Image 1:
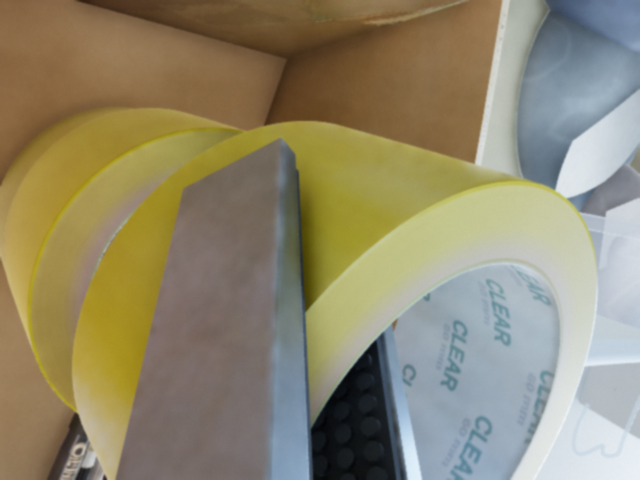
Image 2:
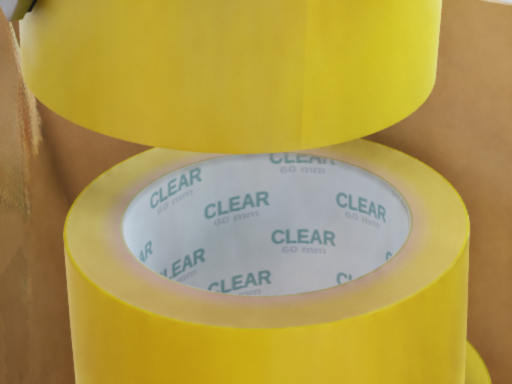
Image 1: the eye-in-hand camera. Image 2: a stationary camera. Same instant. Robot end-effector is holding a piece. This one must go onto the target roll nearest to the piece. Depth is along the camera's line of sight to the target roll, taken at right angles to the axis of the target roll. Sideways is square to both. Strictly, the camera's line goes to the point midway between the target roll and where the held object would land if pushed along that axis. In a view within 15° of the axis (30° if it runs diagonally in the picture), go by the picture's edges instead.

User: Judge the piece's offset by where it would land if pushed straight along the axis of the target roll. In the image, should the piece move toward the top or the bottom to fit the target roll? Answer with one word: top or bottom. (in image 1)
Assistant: bottom
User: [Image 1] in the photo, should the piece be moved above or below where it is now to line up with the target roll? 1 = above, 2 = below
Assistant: 2
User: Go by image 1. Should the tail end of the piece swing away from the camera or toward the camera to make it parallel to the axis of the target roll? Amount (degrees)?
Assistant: Toward, 3 degrees
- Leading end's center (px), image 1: (284, 322)
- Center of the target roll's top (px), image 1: (210, 292)
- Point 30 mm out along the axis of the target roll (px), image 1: (249, 326)
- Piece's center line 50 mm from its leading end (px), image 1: (406, 420)
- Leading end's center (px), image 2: (228, 64)
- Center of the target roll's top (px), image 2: (266, 219)
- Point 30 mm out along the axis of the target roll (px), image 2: (263, 128)
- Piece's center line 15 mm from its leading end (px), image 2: (229, 14)
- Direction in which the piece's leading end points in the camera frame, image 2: [-0.03, 0.89, 0.46]
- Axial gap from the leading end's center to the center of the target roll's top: 48.9 mm
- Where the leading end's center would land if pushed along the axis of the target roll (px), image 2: (233, 214)
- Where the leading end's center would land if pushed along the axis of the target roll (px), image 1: (214, 266)
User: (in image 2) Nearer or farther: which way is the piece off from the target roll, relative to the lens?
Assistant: Farther
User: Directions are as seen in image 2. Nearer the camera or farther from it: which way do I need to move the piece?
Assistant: Nearer the camera.
